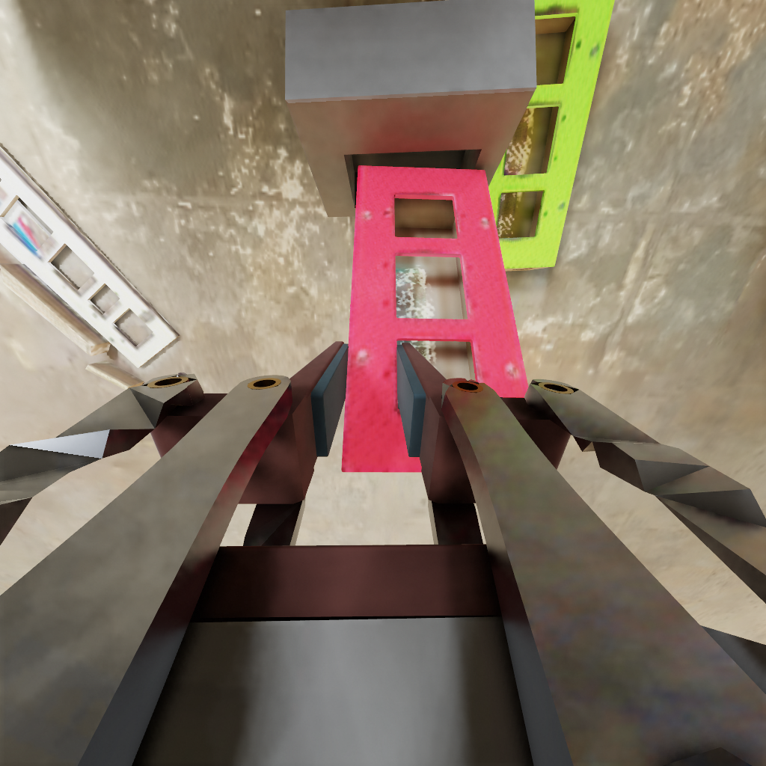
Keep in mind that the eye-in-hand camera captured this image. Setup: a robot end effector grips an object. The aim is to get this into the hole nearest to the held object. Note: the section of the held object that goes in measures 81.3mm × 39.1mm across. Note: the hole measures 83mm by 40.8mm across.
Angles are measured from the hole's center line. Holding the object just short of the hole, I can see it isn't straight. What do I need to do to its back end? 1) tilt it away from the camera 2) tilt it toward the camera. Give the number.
1
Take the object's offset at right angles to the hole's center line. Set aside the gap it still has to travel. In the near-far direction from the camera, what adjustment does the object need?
Move it nearer the camera.
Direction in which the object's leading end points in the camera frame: [0.00, -0.95, 0.30]
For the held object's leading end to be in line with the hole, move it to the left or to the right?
Left
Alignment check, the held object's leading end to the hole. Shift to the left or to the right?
Left
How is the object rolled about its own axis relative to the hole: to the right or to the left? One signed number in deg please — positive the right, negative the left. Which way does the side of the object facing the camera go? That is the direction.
3
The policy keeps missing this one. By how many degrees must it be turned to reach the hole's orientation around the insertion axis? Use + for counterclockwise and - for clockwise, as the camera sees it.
3°
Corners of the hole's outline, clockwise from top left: (343, 154), (481, 149), (460, 204), (354, 208)
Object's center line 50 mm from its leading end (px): (420, 254)
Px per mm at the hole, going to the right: 1.5
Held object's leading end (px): (416, 200)
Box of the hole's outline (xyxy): [343, 149, 481, 208]
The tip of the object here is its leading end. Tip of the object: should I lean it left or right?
Right.
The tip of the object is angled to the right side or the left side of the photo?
It is angled to the left side.
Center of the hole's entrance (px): (409, 182)
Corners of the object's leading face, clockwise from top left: (358, 165), (485, 169), (462, 228), (361, 225)
